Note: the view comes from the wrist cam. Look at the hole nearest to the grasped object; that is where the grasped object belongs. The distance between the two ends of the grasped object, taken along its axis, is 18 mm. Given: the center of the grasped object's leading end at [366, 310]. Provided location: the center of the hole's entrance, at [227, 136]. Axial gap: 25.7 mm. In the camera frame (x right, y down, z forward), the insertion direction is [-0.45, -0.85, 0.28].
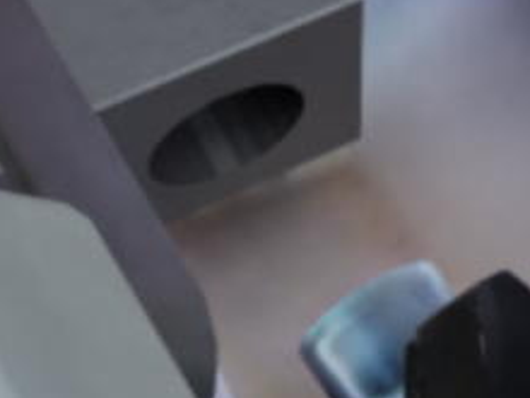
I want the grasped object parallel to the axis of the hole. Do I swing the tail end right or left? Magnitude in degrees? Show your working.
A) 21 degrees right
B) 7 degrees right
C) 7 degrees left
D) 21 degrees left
Leading end at [366, 310]
10 mm back along its center line: [418, 384]
If it were straight, that would be at [408, 390]
The difference has a component of 11.4 px right
At about 9.47 px/mm, that's 11.4 / 9.47 = 1.2 mm
Its tail end leans asin(1.2 / 10) = 7° that way, so its leading end points left
So: C
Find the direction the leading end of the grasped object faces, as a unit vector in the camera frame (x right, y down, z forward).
[-0.56, -0.78, 0.28]
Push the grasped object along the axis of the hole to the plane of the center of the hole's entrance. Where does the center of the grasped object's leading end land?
[264, 116]
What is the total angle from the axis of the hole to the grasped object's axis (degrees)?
7 degrees
